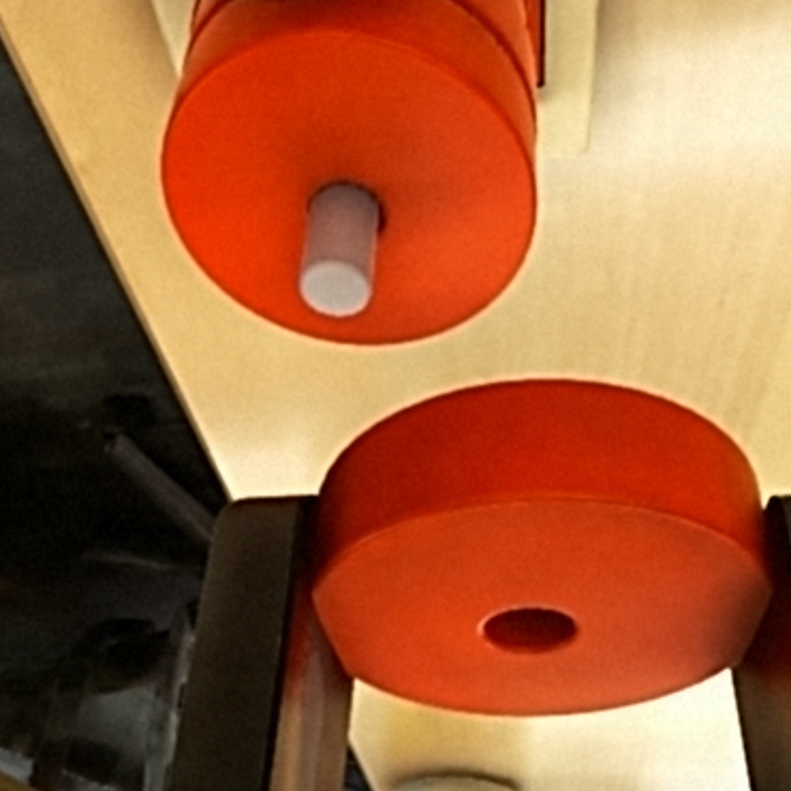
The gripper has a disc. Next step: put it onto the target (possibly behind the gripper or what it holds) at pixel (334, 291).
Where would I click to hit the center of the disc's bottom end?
(534, 524)

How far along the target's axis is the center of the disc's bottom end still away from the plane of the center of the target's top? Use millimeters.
23.3 mm

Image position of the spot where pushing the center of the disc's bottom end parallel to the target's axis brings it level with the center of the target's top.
(529, 324)

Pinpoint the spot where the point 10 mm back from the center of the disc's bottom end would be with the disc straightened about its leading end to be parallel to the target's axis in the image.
(537, 629)

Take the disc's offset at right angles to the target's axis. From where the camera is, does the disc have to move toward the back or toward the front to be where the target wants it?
front

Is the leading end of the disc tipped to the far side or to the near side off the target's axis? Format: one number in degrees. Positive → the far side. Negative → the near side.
1

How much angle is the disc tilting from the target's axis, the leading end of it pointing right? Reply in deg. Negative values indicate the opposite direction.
0
